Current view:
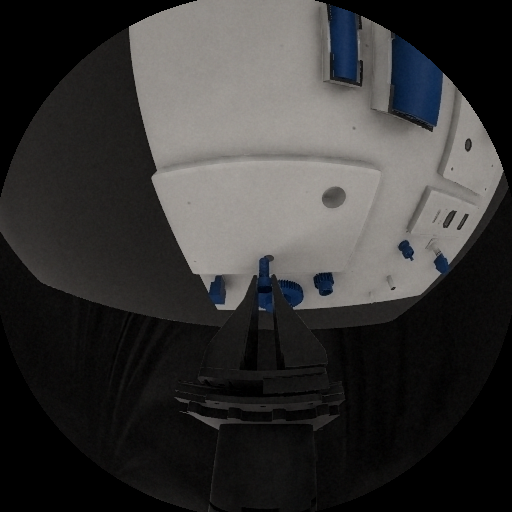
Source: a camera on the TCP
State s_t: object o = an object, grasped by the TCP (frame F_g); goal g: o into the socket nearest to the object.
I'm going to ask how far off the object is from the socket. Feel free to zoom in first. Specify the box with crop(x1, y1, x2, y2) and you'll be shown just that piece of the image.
crop(220, 210, 320, 310)
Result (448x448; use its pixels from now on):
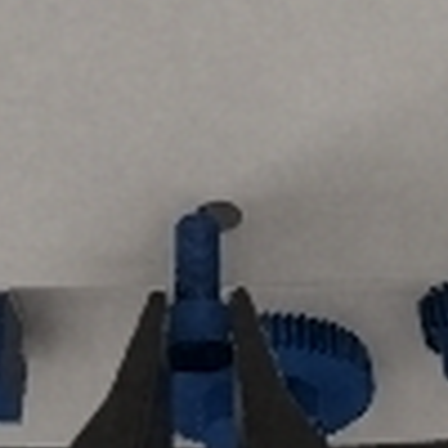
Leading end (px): [197, 225]
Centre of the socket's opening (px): [218, 217]
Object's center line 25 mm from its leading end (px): [198, 339]
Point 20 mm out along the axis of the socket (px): [220, 304]
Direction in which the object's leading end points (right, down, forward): [0.02, -0.77, 0.64]
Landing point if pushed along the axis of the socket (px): [197, 223]
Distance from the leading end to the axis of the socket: 4.2 mm
